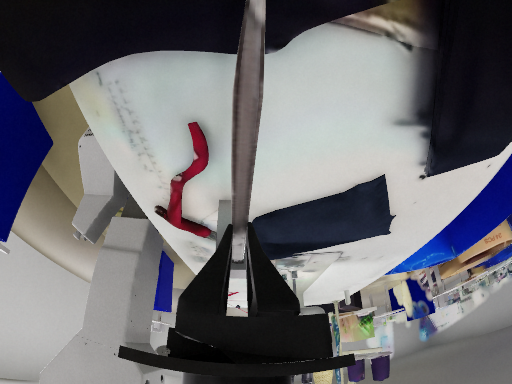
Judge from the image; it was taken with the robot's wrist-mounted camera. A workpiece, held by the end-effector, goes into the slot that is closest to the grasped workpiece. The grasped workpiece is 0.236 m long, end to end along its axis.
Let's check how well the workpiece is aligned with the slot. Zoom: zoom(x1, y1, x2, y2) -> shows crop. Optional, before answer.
zoom(190, 210, 290, 310)
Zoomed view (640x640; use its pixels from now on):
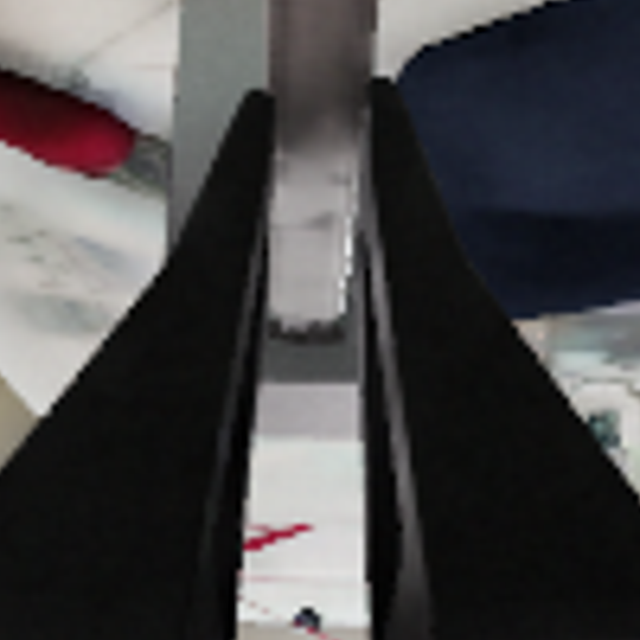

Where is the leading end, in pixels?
(307, 313)

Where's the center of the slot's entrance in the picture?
(306, 332)

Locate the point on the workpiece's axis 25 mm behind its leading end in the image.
(310, 257)

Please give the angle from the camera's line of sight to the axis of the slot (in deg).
20

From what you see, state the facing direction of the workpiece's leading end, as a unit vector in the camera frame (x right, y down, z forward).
[-0.09, 0.59, 0.80]

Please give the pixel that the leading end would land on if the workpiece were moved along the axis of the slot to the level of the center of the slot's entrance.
(307, 344)

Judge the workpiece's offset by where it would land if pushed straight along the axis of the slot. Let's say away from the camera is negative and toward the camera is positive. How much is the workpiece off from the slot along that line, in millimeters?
+2.2 mm

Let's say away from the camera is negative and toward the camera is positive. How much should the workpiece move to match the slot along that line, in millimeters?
-2.2 mm

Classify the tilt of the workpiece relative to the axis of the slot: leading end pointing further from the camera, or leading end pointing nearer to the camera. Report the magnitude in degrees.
1° further
